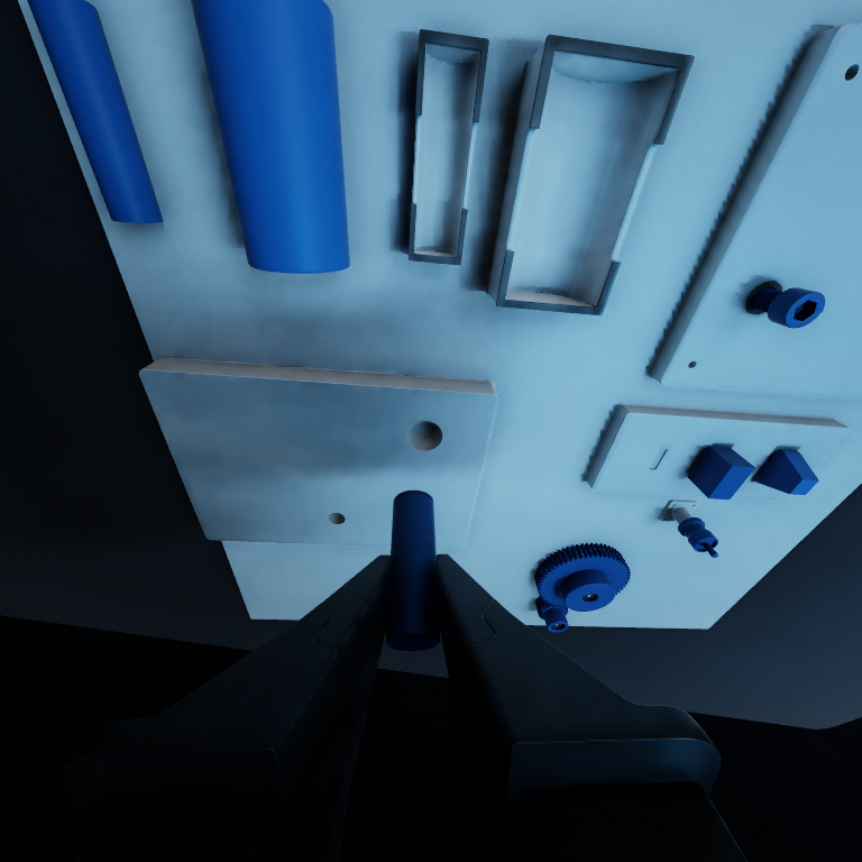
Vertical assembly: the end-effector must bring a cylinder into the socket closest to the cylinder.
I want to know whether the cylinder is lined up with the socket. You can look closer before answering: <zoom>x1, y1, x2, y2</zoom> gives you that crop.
<zoom>220, 290, 580, 650</zoom>
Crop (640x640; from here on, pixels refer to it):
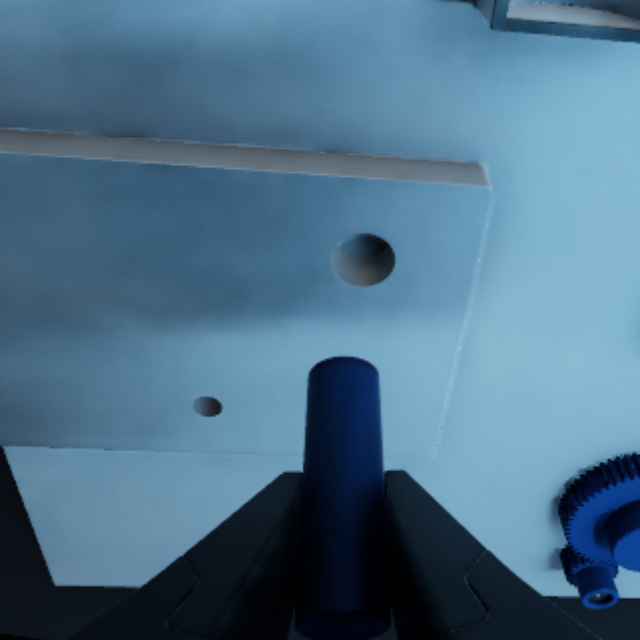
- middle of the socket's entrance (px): (362, 261)
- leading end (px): (343, 376)
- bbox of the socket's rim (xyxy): [330, 234, 394, 286]
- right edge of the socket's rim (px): (395, 261)
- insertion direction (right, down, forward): [-0.03, -0.55, 0.83]
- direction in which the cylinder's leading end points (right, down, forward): [-0.04, -0.69, 0.73]
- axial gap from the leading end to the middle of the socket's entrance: 35.2 mm
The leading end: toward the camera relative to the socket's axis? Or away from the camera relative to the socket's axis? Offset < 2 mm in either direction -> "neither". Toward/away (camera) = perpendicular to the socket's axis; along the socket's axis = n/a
away
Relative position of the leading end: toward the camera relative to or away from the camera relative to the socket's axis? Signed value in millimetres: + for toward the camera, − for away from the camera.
-6.5
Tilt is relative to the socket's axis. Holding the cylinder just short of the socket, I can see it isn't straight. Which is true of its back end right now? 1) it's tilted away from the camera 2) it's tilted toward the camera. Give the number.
1
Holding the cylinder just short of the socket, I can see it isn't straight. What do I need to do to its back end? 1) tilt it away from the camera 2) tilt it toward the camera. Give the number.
2
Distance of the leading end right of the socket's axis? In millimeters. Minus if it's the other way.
-4.4
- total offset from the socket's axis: 7.9 mm
